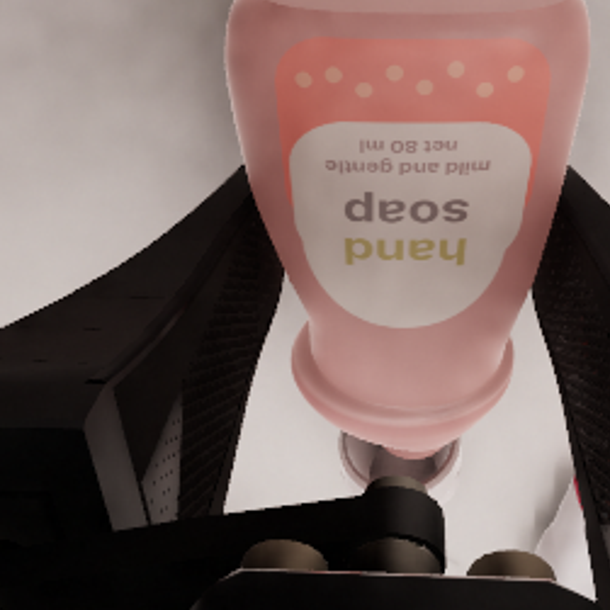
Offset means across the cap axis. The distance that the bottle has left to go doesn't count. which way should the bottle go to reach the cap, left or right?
left
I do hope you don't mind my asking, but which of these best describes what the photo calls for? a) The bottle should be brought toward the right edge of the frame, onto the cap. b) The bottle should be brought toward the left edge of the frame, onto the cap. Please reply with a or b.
b
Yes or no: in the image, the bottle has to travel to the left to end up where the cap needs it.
Yes
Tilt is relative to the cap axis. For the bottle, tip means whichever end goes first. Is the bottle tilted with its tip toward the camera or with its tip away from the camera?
It's tilted 10° with its tip away from the camera.
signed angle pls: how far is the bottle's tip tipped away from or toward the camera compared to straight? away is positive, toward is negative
+10°
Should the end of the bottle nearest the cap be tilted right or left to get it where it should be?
right
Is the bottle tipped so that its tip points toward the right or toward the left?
Its tip points toward the left.
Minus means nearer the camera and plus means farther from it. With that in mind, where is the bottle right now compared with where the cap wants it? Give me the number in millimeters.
+1.4 mm
